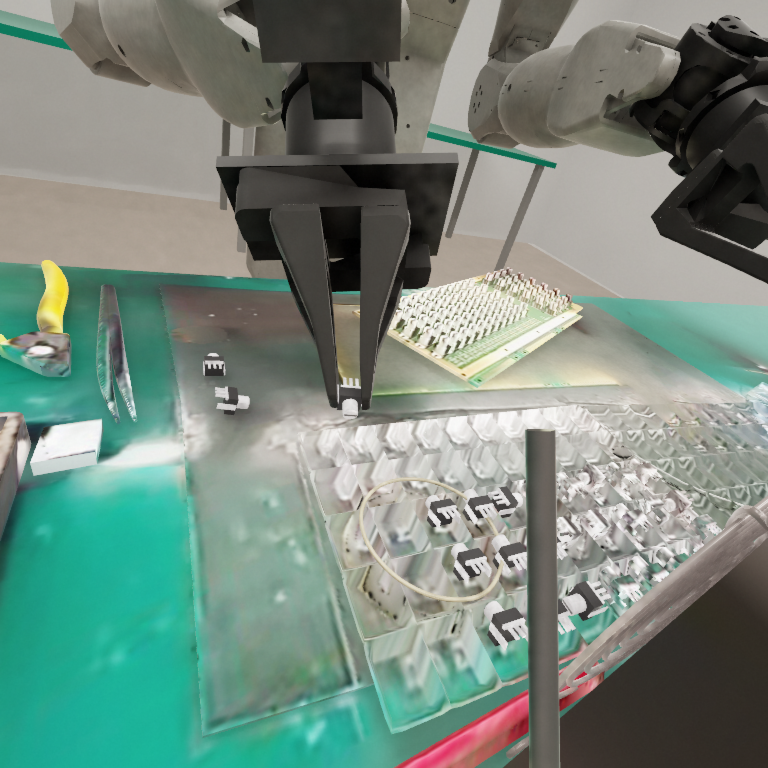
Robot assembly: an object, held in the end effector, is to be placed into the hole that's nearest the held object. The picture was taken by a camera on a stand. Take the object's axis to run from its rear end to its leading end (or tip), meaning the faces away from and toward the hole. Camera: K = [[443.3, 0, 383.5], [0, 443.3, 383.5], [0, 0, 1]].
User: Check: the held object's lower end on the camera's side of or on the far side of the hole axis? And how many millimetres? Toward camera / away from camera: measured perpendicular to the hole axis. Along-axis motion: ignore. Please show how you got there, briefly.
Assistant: Leading end at (347, 406), hole at (323, 449)
Gap along the axis ≈ 25.3 mm
Pushed straight in, it lands at (337, 449)
Its miss has a component of 2.7 px away from the camera
Scale that way ≈ 1.51 px/mm
Offset = 2.7 / 1.51 = 1.8 mm
So: 1.8 mm to the far side
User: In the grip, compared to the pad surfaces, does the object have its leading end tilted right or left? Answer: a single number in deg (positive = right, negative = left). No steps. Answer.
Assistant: -13
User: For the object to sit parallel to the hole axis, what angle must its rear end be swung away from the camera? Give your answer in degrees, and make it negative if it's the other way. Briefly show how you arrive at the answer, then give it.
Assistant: Leading end at (347, 406)
10 mm back along its center line: (351, 391)
If it were straight, that would be at (352, 387)
The difference has a component of 3.0 px towards the camera
At about 1.38 px/mm, that's 3.0 / 1.38 = 2.2 mm
Its rear end leans asin(2.2 / 10) = 13° that way, so its leading end points away from the camera
So: 13
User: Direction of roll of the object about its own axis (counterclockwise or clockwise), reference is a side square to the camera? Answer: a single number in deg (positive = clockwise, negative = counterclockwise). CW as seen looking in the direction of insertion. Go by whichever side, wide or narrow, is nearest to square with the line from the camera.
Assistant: -13
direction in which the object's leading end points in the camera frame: [-0.22, 0.66, 0.72]
